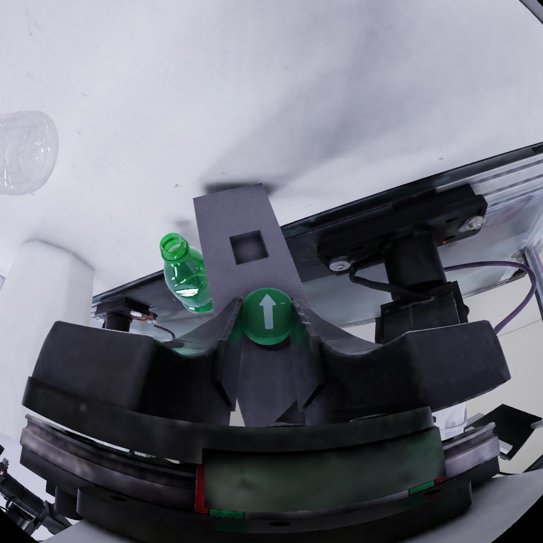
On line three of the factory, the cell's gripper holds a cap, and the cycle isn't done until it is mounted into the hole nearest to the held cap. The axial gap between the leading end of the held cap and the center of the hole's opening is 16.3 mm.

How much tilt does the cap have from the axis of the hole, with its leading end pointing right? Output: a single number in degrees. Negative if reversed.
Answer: -0.5
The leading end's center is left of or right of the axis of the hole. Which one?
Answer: Left
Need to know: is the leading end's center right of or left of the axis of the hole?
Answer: Left
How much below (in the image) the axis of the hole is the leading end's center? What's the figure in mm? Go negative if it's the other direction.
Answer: +1.2
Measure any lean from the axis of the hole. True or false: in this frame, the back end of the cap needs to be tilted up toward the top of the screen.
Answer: False
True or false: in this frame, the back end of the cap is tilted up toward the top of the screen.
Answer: True
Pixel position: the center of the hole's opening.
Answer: (272, 324)
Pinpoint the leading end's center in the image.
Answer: (267, 320)
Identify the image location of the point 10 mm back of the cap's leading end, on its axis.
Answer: (267, 313)
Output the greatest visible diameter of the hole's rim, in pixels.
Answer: 54 px
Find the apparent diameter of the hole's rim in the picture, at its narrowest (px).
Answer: 51 px
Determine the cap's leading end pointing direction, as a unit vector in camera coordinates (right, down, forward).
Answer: [-0.02, 0.59, 0.81]
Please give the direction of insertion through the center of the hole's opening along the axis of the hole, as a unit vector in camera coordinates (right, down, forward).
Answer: [-0.01, 0.50, 0.87]
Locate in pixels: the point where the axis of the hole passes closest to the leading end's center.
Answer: (274, 317)
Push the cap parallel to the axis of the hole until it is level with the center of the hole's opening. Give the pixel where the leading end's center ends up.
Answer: (266, 326)
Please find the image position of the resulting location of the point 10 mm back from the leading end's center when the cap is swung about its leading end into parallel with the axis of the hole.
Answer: (267, 315)
